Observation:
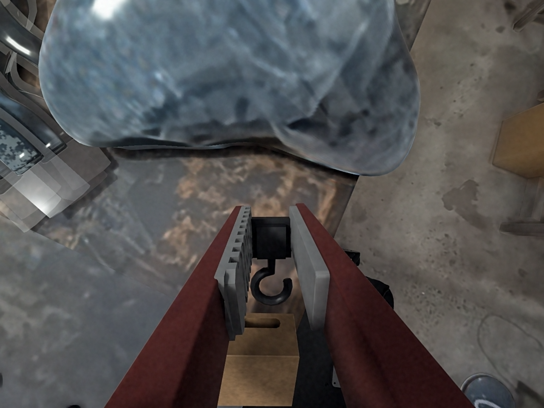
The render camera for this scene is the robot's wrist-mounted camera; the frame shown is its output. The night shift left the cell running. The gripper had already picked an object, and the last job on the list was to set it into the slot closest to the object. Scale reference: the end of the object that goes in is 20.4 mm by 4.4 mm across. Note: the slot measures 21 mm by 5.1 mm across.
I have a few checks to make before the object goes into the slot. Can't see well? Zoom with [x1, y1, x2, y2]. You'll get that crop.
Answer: [130, 190, 340, 400]
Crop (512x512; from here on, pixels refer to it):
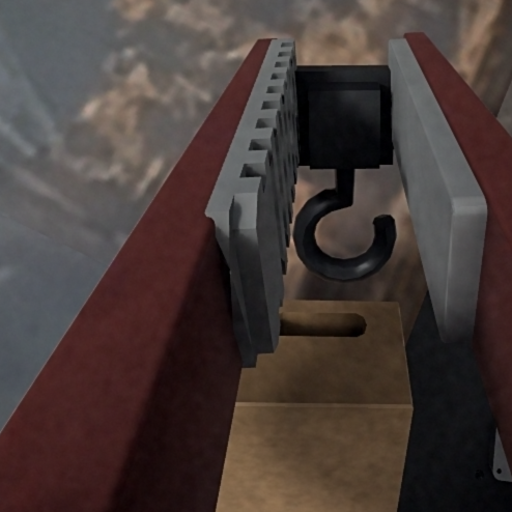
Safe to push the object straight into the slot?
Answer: No. Tilt the object's rear end 2° to the right and 10° toward the viewer, pivoting on its leading end. Move the object 0.0050 m to the left and 0.0029 m away from the viewer. Then slide it straight in.
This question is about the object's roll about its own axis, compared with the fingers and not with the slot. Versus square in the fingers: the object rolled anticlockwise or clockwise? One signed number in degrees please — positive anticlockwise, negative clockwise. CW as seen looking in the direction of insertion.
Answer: -1
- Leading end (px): (344, 280)
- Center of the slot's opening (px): (319, 324)
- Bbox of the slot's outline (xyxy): [271, 312, 366, 337]
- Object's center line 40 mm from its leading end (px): (343, 86)
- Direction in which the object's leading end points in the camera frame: [0.00, 0.99, 0.17]
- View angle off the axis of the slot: 34°
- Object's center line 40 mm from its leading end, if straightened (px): (353, 103)
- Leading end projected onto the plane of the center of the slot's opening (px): (341, 339)
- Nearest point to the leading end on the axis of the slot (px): (320, 266)
